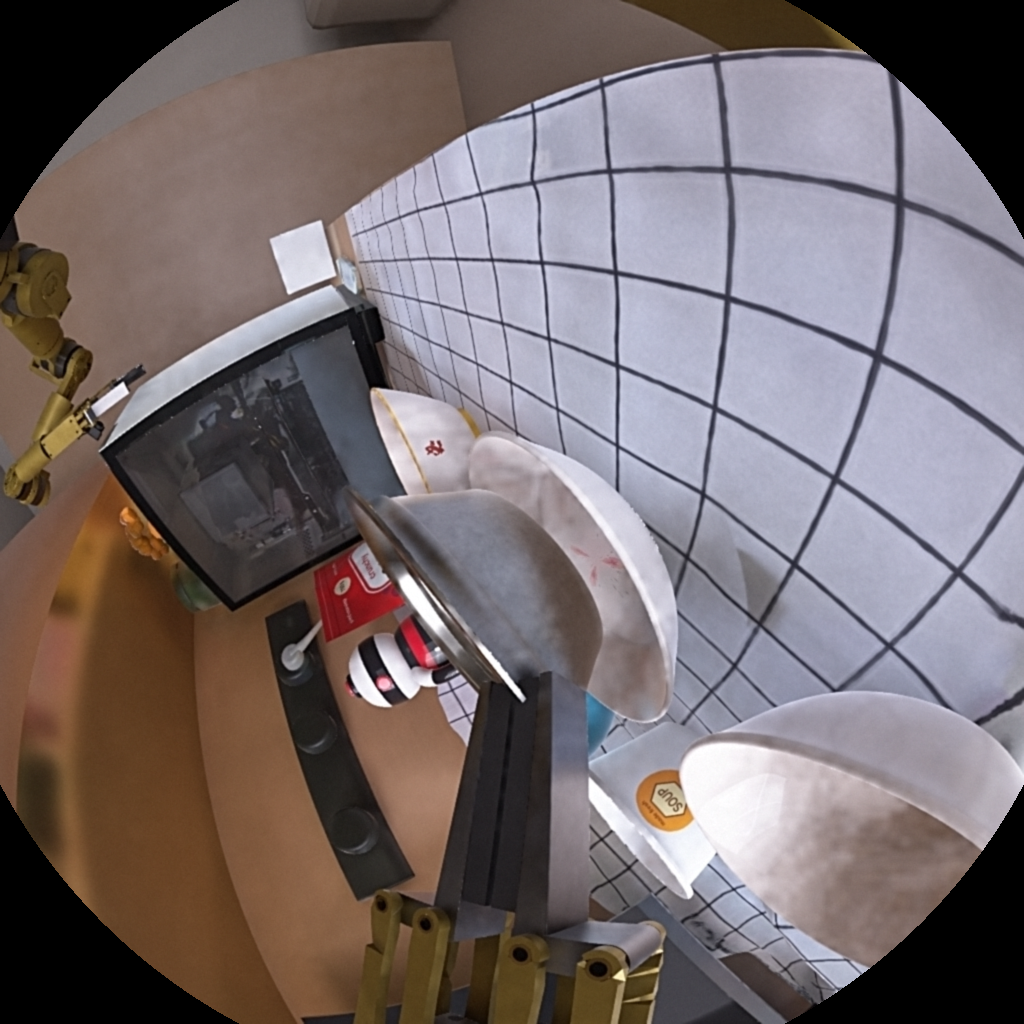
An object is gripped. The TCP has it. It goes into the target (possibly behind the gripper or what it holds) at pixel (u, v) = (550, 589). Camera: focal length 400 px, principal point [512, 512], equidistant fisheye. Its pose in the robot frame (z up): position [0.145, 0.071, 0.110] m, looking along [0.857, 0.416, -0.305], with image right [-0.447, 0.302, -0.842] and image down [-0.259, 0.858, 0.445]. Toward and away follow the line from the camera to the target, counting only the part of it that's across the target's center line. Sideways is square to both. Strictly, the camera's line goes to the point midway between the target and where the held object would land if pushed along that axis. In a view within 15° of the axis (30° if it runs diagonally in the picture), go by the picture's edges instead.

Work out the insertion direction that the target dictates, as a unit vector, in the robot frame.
[0.00, 0.00, -1.00]

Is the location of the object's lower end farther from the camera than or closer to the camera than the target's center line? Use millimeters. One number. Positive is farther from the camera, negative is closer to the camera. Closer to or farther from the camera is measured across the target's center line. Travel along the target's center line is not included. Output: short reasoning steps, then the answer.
Leading end at [530, 573], target at [550, 589]
Gap along the axis ≈ 12.1 mm
Pushed straight in, it lands at [549, 562]
Its miss has a component of 13.5 px closer to the camera
Scale that way ≈ 0.57 px/mm
Offset = 13.5 / 0.57 = 23.7 mm
Answer: -23.7

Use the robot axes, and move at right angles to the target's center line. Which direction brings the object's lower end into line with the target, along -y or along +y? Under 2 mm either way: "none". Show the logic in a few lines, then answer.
Move down in the image ≈ 12.8 mm, along [-0.60, 0.80, 0.00]
Move farther from the camera ≈ 23.9 mm, along [0.80, 0.60, 0.00]
y: 12.8 × 0.8 + 23.9 × 0.6 = 24.6 mm
Answer: +y

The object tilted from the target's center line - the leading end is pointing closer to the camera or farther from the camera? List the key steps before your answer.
If it were straight, the object would be seen about 74° from end-on
It's seen about 70° from end-on
Its rear end leans 74 - 70 = 4° closer to the camera, so its leading end points farther from the camera
Answer: farther

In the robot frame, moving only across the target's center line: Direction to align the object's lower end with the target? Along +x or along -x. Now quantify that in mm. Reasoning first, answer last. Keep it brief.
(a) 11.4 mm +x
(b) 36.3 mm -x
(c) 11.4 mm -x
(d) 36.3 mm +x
Move down in the image ≈ 12.8 mm, along [-0.60, 0.80, 0.00]
Move farther from the camera ≈ 23.9 mm, along [0.80, 0.60, 0.00]
x: 12.8 × -0.6 + 23.9 × 0.8 = 11.4 mm
Answer: a

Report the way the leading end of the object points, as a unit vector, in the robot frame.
[0.14, -0.08, -0.99]

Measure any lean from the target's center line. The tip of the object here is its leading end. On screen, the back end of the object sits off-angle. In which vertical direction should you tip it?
Up

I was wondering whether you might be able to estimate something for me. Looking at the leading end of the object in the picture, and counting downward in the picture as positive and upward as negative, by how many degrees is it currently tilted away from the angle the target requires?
-8°
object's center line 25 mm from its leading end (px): [492, 603]
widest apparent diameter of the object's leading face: 199 px
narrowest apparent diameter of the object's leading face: 70 px
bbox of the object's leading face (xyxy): [468, 488, 604, 648]
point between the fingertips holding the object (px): [533, 696]
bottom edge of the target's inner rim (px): [628, 717]
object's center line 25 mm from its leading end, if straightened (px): [487, 597]
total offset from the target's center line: 27.1 mm
